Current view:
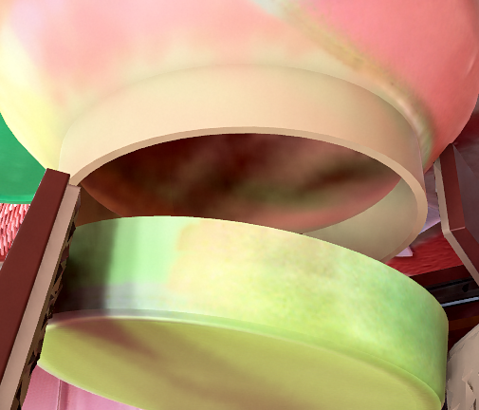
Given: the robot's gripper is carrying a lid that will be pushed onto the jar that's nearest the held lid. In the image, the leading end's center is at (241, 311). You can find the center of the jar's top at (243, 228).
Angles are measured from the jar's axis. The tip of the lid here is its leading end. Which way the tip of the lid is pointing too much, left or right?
It points too much to the right.
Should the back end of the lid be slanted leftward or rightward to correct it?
It should be slanted rightward.
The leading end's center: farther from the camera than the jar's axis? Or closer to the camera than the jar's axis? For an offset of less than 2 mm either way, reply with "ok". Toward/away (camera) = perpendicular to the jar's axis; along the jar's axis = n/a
farther
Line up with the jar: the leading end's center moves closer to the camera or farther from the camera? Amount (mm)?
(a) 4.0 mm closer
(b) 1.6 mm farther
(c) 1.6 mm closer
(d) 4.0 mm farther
a
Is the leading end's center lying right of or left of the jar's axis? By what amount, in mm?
left, 0.6 mm
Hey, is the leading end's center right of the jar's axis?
no
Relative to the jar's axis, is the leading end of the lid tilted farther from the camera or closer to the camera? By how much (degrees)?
closer, 0.5°
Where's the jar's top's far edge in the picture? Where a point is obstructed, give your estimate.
(243, 295)
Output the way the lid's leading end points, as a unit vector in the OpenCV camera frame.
[0.14, -0.88, 0.46]
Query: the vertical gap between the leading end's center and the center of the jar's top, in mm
17.0 mm
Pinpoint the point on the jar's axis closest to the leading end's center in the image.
(244, 304)
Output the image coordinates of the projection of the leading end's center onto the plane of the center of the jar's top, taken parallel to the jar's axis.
(240, 237)
